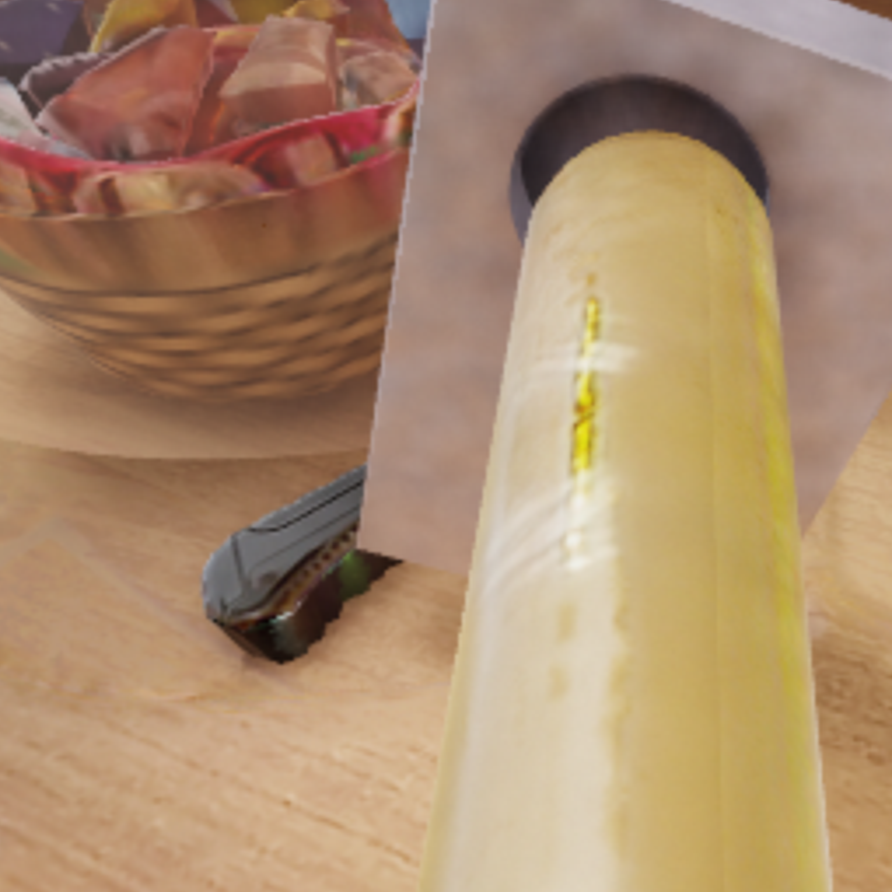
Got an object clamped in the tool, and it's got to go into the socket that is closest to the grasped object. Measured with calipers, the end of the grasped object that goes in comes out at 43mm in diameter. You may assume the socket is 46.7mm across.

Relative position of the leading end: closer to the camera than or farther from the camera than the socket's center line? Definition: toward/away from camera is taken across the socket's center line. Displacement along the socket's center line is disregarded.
farther
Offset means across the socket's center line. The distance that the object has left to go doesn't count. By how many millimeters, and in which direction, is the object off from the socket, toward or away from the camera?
2.8 mm away from the camera
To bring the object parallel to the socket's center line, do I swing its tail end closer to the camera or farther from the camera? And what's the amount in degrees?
farther, 2°
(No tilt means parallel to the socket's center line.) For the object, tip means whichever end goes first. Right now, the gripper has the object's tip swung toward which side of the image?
Left
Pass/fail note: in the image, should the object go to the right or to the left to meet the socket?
To the left
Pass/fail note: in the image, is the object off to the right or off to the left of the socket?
Off to the right
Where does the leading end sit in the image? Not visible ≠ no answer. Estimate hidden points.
[649, 244]
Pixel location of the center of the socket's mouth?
[638, 207]
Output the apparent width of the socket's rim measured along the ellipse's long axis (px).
263 px
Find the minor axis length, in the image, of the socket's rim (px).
242 px
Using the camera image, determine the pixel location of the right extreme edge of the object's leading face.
[761, 259]
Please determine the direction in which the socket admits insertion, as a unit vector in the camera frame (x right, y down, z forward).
[0.08, -0.79, 0.61]
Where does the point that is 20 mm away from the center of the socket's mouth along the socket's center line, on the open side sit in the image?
[629, 272]
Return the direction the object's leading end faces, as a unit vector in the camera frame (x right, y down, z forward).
[0.03, -0.77, 0.64]
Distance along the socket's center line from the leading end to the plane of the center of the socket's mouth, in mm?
6.5 mm
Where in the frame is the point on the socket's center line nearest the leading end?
[635, 227]
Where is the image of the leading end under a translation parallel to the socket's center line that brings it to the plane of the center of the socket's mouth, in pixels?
[652, 224]
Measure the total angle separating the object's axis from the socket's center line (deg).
4°
